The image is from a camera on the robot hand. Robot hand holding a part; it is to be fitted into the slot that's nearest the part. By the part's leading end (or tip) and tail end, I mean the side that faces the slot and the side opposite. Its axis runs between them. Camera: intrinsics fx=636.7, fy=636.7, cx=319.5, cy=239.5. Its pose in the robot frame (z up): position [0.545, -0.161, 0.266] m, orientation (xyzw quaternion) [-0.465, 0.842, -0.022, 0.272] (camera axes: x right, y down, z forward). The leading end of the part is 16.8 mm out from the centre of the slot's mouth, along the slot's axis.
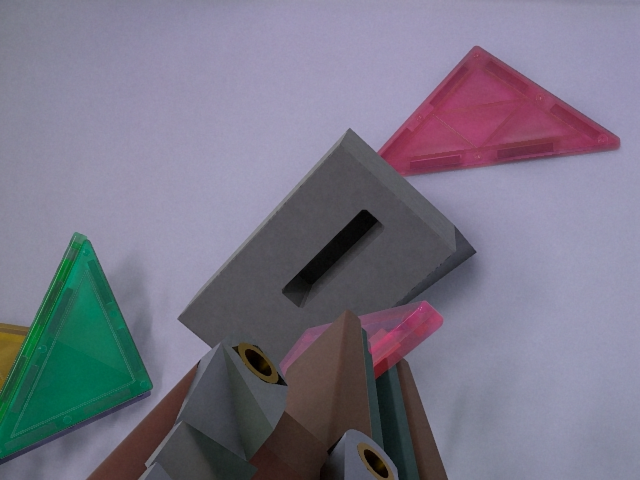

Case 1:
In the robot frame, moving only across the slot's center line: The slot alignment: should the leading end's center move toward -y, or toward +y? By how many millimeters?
-y, 13 mm
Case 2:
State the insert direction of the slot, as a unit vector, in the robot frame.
[0.65, -0.14, -0.75]
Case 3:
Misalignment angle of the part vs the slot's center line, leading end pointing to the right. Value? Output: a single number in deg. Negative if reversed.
0.6
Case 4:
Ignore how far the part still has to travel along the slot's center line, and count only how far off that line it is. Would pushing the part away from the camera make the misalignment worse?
Yes
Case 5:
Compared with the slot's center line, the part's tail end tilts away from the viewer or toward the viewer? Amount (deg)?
toward, 0.7°
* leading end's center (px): [314, 335]
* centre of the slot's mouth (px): [331, 260]
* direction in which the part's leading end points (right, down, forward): [0.17, -0.35, 0.92]
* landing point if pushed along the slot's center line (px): [323, 309]
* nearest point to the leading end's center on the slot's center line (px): [322, 283]
